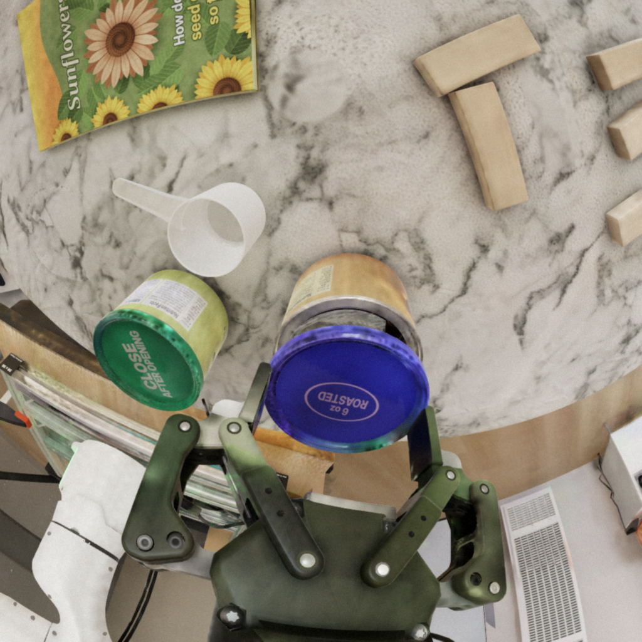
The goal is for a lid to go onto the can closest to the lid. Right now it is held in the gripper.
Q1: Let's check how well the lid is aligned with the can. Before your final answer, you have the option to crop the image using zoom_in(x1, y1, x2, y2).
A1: zoom_in(210, 200, 510, 500)
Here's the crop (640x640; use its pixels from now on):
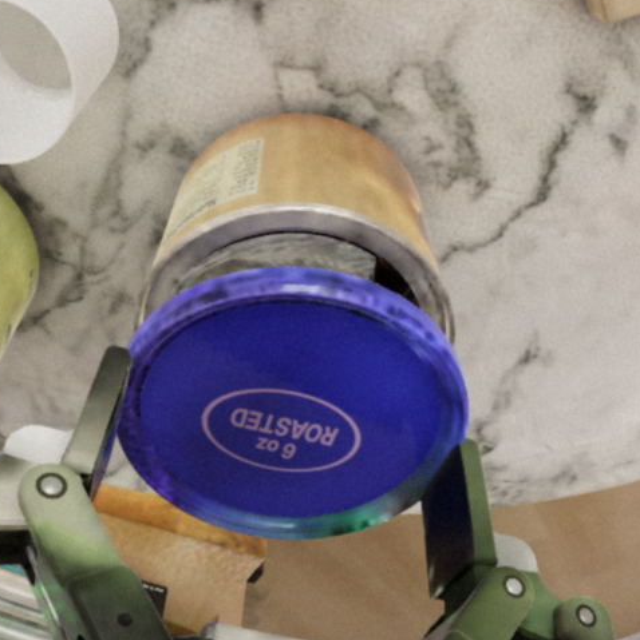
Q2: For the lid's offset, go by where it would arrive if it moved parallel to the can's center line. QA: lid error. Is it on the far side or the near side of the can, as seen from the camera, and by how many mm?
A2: Far side, 4.3 mm
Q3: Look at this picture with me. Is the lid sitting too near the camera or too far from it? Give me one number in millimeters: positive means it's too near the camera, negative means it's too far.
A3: -4.3 mm
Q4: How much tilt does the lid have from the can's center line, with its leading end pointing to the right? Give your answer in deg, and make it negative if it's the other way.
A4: 0
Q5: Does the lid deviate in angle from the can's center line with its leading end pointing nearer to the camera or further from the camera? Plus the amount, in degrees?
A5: 3 degrees further
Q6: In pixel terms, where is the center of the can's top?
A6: (293,349)
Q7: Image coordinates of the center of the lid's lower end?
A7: (289,415)
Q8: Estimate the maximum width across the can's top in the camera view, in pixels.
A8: 321
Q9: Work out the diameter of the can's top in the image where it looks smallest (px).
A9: 245
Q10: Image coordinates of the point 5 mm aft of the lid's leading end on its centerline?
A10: (289,429)
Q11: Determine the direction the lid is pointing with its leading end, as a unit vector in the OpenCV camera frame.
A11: [0.10, -0.51, 0.85]
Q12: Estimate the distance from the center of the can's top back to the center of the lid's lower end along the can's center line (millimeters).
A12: 19.6
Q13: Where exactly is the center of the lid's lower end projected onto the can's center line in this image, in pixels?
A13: (291,402)
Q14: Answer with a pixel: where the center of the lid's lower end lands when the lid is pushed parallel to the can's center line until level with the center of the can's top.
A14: (292,361)
